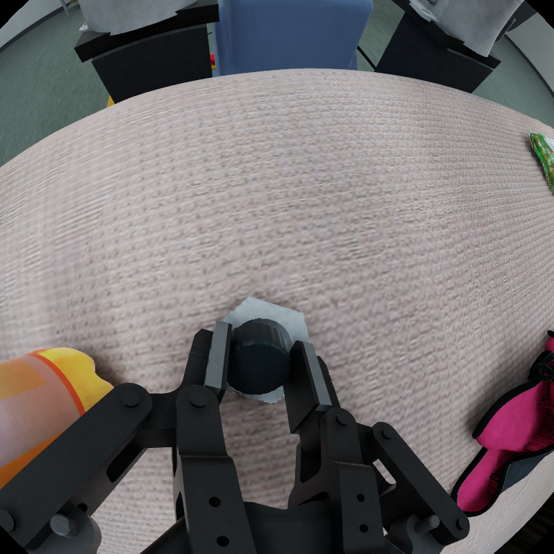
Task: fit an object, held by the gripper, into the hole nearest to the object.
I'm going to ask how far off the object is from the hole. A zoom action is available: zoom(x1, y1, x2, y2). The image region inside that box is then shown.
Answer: zoom(180, 270, 340, 430)
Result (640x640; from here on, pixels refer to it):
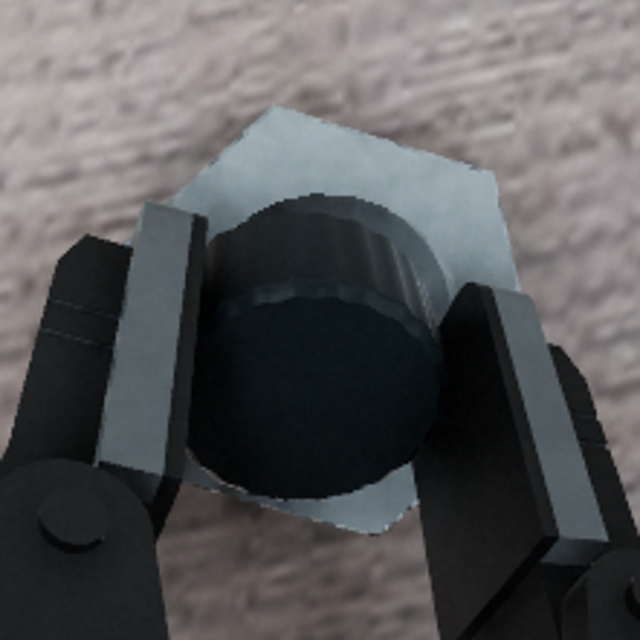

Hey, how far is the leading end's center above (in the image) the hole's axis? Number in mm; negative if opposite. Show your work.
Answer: Leading end at (297, 327), hole at (326, 329)
Gap along the axis ≈ 8.0 mm
Pushed straight in, it lands at (297, 317)
Its miss has a component of 12.1 px up in the image
Scale that way ≈ 7.72 px/mm
Offset = 12.1 / 7.72 = 1.6 mm
=> 1.6

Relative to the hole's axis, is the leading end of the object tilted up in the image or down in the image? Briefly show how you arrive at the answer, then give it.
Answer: Leading end at (297, 327)
10 mm back along its center line: (303, 377)
If it were straight, that would be at (298, 342)
The difference has a component of 37.4 px down in the image
At about 8.83 px/mm, that's 37.4 / 8.83 = 4.2 mm
Its back end leans asin(4.2 / 10) = 25° that way, so its leading end points up in the image
=> up

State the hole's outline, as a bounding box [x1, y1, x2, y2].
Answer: [188, 194, 462, 459]

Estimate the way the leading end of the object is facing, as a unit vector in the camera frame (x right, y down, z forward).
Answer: [-0.14, -0.30, 0.94]

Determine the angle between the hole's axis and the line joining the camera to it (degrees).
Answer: 9

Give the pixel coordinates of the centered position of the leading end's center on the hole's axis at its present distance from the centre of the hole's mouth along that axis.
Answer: (328, 340)
